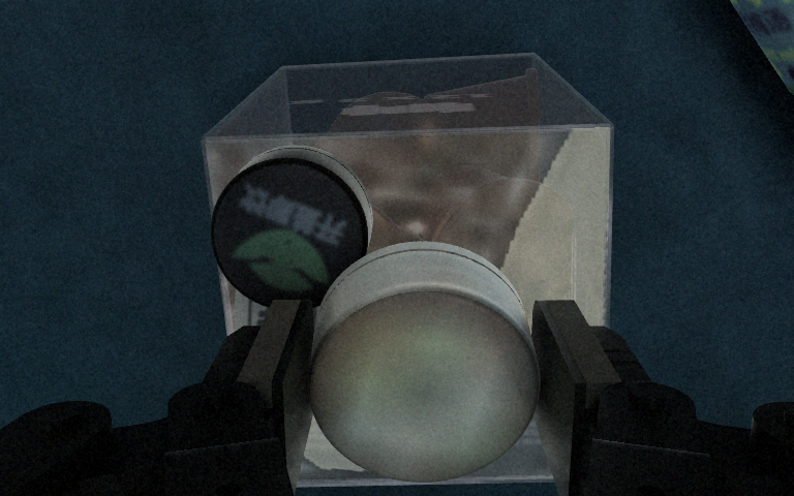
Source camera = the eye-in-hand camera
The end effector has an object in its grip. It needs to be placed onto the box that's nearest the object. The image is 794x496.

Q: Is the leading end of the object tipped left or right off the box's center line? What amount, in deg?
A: 1° left
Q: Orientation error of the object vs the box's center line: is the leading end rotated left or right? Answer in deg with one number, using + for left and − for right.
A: +1
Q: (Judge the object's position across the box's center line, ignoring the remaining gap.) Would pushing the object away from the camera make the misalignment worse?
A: No
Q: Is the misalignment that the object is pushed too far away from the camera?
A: No
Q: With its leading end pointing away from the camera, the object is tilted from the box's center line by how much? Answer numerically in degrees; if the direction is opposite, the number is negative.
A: -5
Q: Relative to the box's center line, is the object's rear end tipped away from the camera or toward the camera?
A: away
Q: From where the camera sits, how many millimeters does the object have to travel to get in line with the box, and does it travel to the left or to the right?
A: 0.6 mm, to the left
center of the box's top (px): [417, 322]
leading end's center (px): [421, 337]
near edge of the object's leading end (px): [418, 240]
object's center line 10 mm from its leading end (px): [422, 365]
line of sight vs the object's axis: 31°
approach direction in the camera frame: [0.01, -0.33, 0.94]
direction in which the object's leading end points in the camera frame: [-0.01, -0.42, 0.91]
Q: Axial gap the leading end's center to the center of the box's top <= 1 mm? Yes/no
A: no
